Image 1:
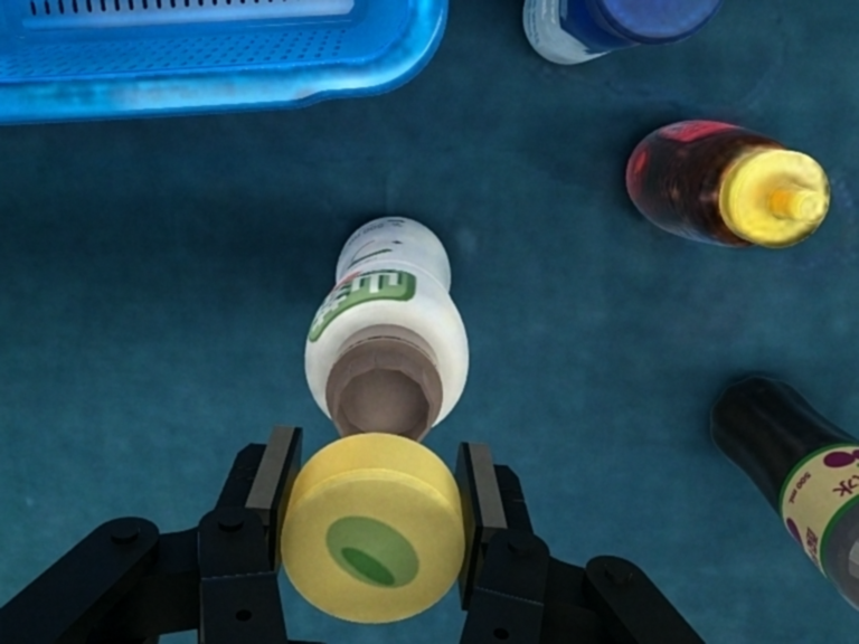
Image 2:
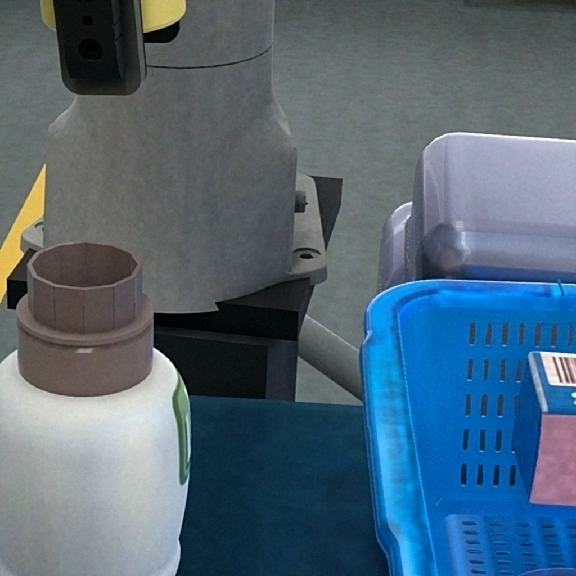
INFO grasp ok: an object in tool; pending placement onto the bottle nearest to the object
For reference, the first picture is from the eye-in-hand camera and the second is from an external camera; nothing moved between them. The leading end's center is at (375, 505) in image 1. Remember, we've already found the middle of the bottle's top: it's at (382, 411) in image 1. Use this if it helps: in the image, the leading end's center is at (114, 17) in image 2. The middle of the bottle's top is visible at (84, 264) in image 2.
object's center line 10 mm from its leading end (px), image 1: (374, 530)
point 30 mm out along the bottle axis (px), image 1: (379, 451)
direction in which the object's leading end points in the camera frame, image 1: [-0.03, -0.36, 0.93]
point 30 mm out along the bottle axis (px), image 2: (83, 172)
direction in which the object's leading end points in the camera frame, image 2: [0.03, 0.90, 0.44]
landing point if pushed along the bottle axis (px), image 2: (114, 267)
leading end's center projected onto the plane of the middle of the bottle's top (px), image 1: (385, 386)
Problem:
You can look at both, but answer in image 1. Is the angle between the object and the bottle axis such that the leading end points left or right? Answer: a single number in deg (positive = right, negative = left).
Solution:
0
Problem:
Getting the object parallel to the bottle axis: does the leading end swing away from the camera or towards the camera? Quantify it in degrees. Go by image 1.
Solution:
4° away
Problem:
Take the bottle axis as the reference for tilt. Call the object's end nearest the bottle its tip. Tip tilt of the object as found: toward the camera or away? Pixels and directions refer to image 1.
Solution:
As found, the tip is tilted 4° toward the camera.
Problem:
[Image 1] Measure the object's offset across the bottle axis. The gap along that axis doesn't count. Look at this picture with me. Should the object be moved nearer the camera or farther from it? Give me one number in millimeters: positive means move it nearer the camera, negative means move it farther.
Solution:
-9.3 mm
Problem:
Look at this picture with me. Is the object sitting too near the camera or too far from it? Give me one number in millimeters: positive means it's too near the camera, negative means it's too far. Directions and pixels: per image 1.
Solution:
+9.3 mm
